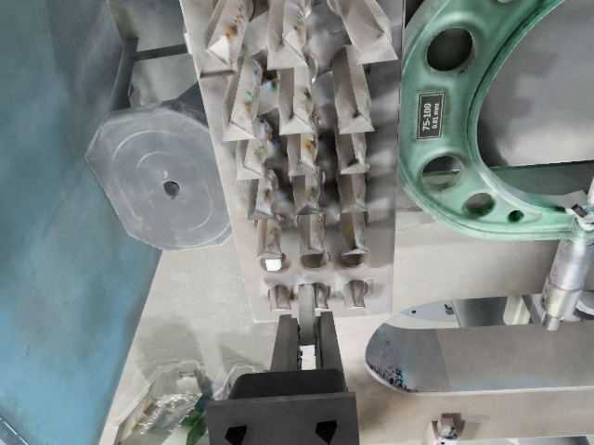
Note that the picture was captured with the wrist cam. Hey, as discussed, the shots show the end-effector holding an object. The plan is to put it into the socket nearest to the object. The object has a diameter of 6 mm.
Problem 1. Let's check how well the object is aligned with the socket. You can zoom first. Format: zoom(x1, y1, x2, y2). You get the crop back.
zoom(240, 220, 390, 370)
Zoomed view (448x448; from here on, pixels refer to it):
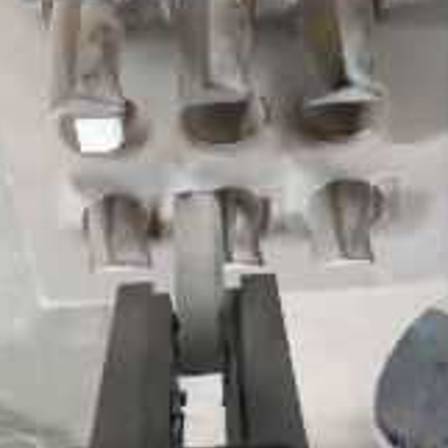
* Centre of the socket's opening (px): (223, 118)
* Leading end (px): (197, 203)
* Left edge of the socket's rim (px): (180, 118)
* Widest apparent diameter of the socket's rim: 85 px
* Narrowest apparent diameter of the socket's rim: 62 px
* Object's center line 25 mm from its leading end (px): (204, 374)
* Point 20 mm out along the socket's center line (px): (226, 223)
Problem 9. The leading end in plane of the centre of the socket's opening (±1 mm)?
No
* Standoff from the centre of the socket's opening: 14.4 mm
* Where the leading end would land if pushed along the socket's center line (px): (196, 129)
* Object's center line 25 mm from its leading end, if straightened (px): (198, 354)
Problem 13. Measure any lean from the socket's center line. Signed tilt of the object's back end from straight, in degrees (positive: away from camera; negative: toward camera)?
+10°
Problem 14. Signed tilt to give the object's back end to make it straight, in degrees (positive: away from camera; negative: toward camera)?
-10°
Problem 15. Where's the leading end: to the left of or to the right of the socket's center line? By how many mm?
Left, 3.7 mm
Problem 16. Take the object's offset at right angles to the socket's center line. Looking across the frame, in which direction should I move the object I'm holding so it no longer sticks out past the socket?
To the right.
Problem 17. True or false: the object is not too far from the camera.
False
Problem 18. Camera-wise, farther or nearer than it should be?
Farther
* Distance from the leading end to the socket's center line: 4.3 mm
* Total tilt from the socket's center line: 10 degrees
